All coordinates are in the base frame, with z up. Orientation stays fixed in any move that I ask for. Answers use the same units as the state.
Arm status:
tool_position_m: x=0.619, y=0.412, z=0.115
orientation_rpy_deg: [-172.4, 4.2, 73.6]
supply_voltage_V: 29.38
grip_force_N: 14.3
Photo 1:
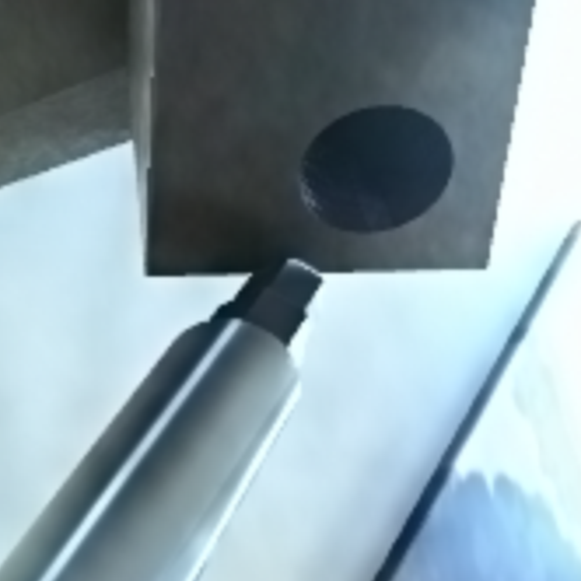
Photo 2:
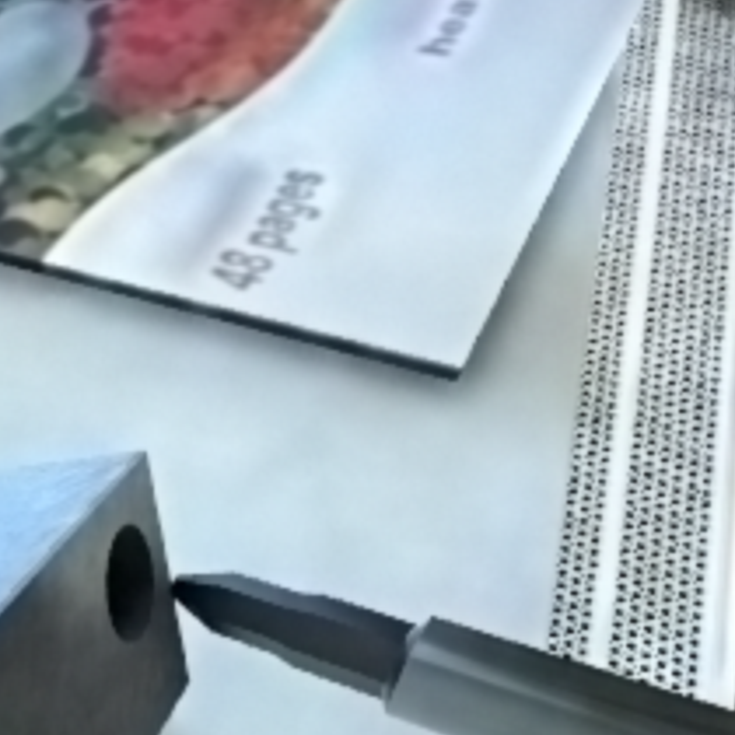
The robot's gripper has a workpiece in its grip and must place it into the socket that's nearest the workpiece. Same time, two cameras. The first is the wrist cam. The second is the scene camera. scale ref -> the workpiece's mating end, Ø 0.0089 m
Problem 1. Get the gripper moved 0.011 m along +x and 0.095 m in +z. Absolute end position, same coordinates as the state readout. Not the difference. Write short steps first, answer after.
Now at x=0.619, y=0.412, z=0.115
Move by x=0.011, y=0.000, z=0.095
x: 0.619 + 0.011 = 0.630
y: 0.412 + 0.000 = 0.412
z: 0.115 + 0.095 = 0.210
So: x=0.630, y=0.412, z=0.210
